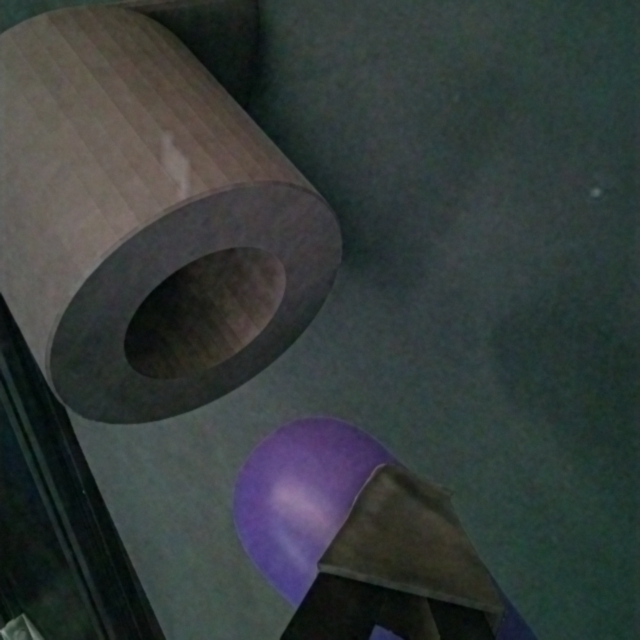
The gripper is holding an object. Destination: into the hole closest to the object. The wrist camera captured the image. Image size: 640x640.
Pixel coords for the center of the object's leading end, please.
(263, 446)
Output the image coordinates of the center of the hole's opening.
(209, 316)
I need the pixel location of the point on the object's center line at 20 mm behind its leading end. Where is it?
(331, 515)
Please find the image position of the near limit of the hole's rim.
(178, 269)
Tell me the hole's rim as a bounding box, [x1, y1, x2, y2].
[123, 246, 285, 379]
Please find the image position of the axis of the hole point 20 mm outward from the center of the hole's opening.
(260, 389)
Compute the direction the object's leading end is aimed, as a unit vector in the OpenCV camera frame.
[-0.69, -0.62, 0.37]
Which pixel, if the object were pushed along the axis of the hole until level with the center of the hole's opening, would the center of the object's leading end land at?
(212, 369)
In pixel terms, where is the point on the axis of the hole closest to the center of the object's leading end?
(265, 397)
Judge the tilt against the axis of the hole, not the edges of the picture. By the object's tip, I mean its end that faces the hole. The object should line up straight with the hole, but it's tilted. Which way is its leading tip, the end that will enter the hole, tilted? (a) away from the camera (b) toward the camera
b
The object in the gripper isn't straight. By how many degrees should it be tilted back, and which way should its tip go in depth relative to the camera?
4.9°, tip away from the camera
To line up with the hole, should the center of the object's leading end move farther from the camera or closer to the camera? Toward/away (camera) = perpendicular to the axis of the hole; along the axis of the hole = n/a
closer
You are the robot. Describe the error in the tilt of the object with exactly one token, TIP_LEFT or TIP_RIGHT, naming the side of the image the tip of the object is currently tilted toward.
TIP_LEFT
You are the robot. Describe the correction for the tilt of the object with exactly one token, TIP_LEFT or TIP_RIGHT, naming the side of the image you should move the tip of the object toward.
TIP_RIGHT
